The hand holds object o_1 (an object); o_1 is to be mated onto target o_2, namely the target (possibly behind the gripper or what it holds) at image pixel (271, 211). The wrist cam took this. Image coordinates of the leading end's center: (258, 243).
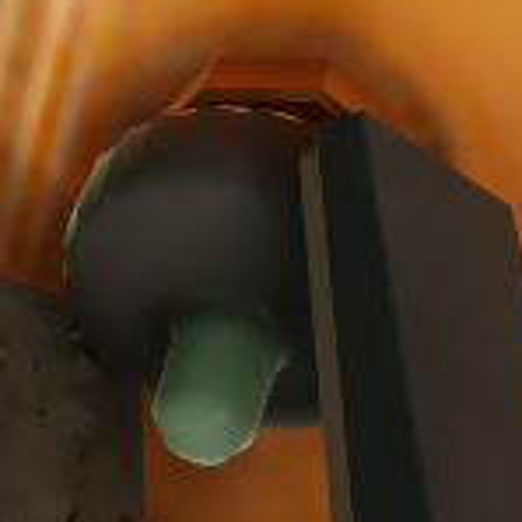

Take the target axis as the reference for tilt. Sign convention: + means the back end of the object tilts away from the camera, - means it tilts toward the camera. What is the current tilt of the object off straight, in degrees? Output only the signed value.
+11.4
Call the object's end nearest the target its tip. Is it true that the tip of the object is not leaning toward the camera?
No
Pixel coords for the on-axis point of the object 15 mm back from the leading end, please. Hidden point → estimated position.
(222, 359)
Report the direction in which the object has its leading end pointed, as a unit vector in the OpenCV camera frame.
[0.27, -0.67, 0.69]
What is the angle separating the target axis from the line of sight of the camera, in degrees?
33.9
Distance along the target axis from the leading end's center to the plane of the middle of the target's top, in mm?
6 mm
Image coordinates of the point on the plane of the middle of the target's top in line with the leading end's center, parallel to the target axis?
(268, 210)
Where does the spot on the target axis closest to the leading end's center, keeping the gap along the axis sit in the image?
(261, 244)
